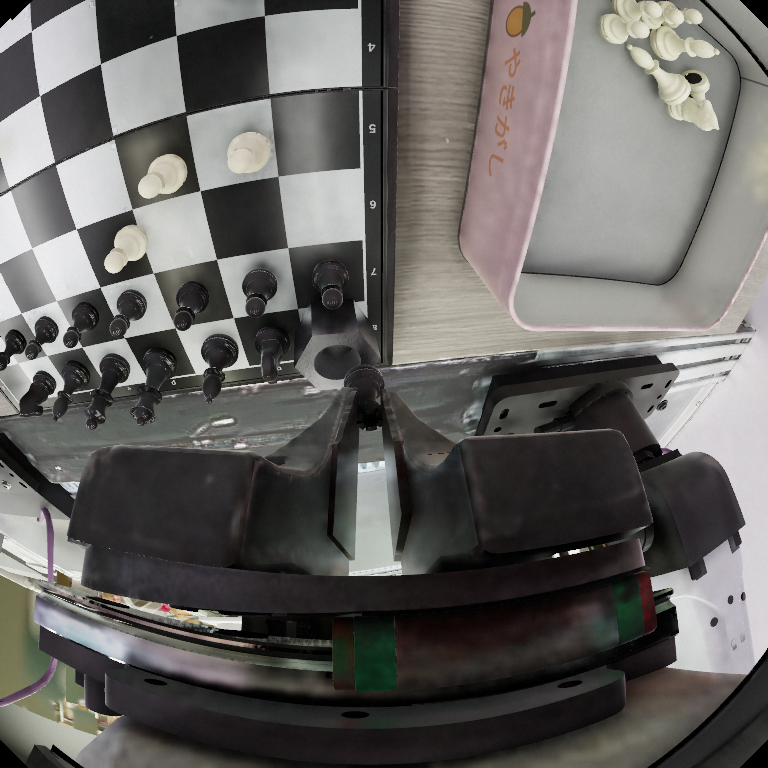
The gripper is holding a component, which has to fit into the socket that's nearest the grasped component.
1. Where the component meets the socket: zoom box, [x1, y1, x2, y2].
[270, 320, 420, 470]
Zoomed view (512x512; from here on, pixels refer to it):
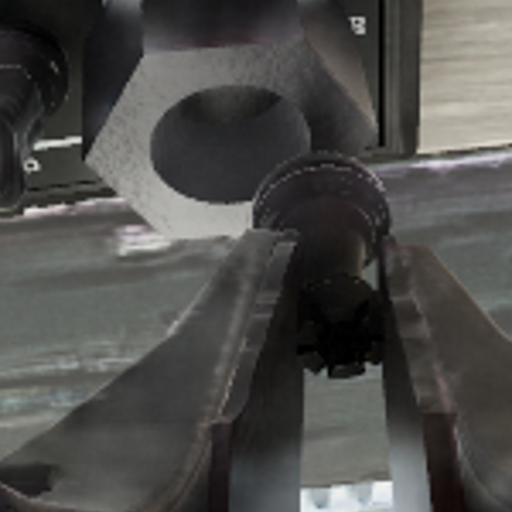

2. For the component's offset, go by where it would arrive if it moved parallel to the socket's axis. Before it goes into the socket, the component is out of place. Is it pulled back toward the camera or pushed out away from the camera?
Pushed out

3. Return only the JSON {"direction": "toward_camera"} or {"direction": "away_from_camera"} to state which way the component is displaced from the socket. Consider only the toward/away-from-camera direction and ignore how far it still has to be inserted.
{"direction": "away_from_camera"}

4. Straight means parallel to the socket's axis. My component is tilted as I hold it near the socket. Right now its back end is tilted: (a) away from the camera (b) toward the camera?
b

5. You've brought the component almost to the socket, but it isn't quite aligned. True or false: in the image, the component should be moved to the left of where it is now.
True

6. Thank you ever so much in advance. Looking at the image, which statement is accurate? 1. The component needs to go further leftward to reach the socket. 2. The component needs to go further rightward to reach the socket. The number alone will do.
1
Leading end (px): (318, 205)
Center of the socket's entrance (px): (230, 147)
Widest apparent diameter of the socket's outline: 161 px
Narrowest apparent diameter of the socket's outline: 118 px
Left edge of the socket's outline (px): (150, 159)
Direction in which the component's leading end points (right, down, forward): [-0.15, -0.58, 0.80]
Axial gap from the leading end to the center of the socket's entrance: 6.9 mm
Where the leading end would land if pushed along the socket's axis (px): (312, 169)
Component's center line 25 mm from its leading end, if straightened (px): (346, 358)
